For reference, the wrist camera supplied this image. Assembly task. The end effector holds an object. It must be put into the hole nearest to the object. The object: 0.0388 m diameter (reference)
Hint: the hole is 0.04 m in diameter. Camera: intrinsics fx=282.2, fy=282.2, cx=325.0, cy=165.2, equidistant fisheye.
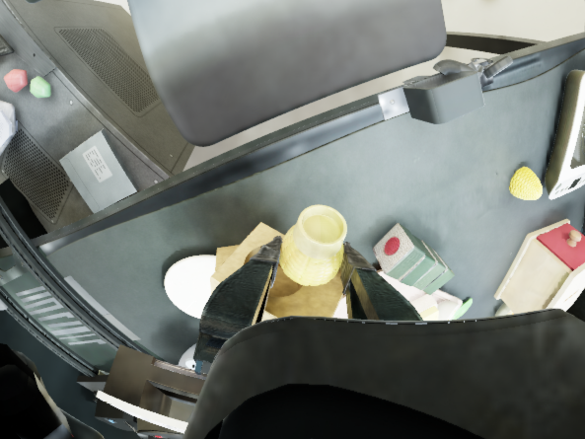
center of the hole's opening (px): (275, 269)
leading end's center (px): (308, 258)
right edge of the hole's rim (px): (305, 279)
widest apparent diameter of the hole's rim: 64 px
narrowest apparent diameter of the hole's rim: 51 px
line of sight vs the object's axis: 29.8°
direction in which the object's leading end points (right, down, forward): [-0.23, 0.72, 0.66]
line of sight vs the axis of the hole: 34.4°
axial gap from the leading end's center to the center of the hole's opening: 11.0 mm
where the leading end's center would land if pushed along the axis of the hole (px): (304, 268)
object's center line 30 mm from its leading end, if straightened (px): (321, 227)
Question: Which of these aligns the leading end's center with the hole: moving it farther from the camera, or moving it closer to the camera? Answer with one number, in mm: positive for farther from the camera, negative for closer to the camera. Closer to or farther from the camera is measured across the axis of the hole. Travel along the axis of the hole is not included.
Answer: -8.5
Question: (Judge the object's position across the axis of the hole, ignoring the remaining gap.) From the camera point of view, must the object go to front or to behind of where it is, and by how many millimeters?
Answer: To front, 8.5 mm
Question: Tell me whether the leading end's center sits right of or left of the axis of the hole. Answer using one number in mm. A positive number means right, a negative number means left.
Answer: 17.7
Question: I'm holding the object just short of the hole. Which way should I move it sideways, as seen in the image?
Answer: Left.
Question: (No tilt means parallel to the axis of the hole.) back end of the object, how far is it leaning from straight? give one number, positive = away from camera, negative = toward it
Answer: -8.8°
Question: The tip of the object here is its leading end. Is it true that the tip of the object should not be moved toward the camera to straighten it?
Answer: No
